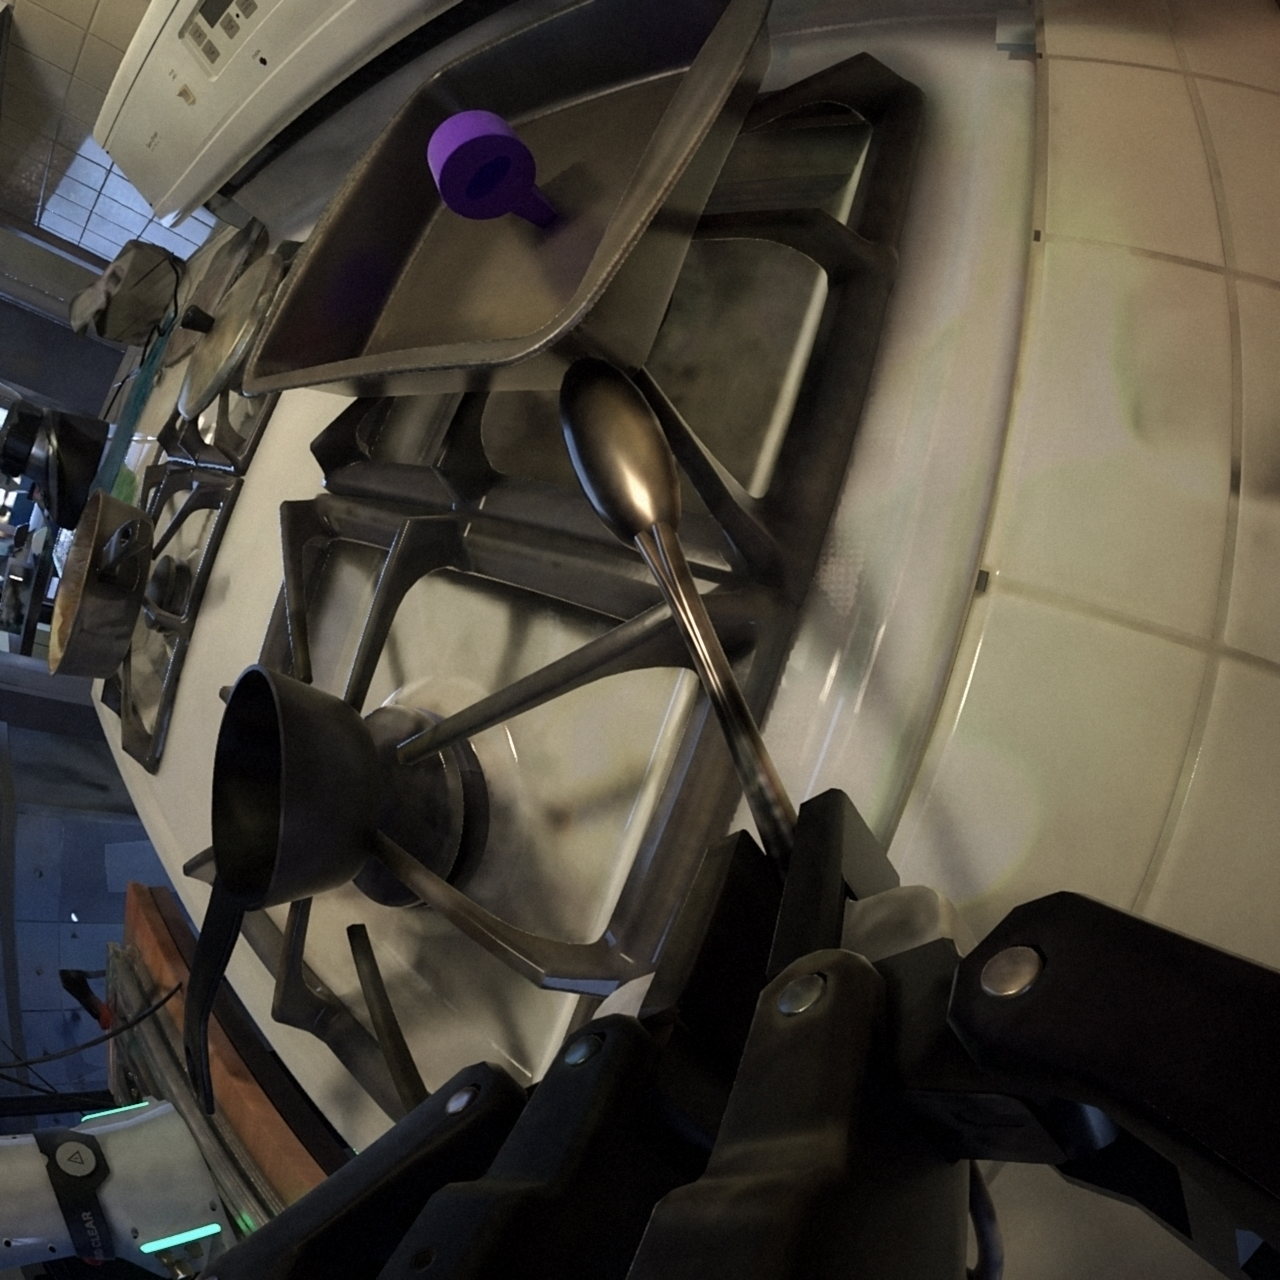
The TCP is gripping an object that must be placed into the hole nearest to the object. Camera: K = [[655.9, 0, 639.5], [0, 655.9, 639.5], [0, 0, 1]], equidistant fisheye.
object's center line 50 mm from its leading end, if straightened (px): [649, 515]
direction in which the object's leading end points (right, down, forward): [-0.35, -0.84, 0.42]
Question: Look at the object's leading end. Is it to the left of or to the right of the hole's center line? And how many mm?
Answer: left, 3 mm
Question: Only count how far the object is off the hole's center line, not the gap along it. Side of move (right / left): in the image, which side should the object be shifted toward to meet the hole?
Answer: Right
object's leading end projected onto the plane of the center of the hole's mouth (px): [480, 182]
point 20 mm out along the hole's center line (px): [498, 196]
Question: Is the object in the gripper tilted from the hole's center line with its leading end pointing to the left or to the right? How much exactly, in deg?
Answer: 0°
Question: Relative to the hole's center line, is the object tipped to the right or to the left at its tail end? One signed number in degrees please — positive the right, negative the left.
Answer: 0
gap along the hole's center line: 124 mm
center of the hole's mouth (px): [488, 178]
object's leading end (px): [574, 363]
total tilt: 0°
